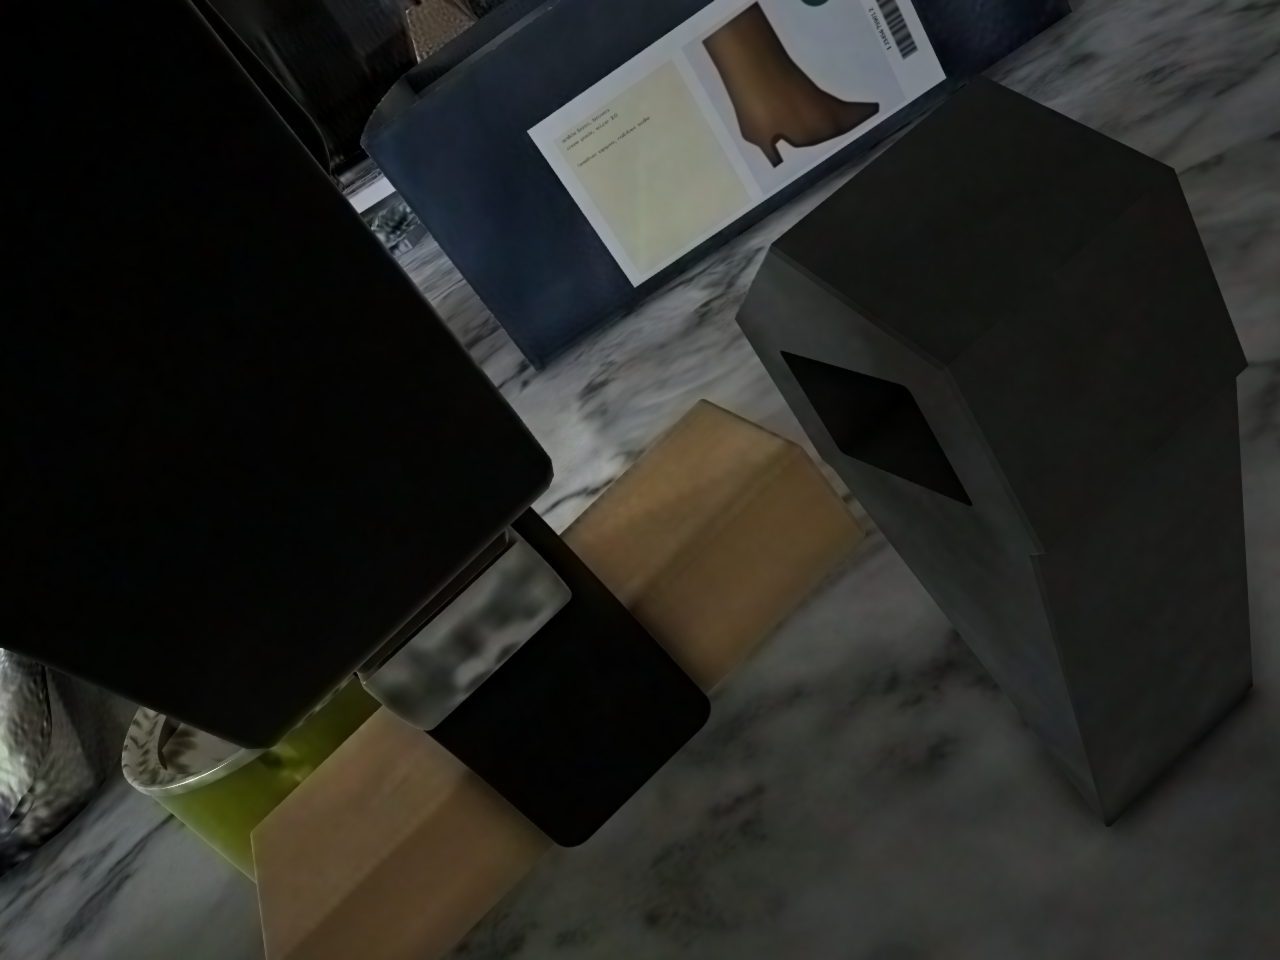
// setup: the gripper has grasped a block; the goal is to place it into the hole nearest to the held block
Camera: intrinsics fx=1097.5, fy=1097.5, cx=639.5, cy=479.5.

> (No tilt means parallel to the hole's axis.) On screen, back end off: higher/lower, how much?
Lower, 3°

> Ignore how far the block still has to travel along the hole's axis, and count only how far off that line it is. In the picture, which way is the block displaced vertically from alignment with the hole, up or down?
Up

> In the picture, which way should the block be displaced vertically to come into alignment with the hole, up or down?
Down

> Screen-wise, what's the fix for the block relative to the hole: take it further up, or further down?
Take it further down on the screen.

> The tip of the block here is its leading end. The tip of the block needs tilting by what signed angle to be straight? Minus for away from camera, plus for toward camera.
-3°

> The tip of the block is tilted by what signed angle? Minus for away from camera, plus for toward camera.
+3°

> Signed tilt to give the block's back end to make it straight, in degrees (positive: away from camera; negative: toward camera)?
-3°
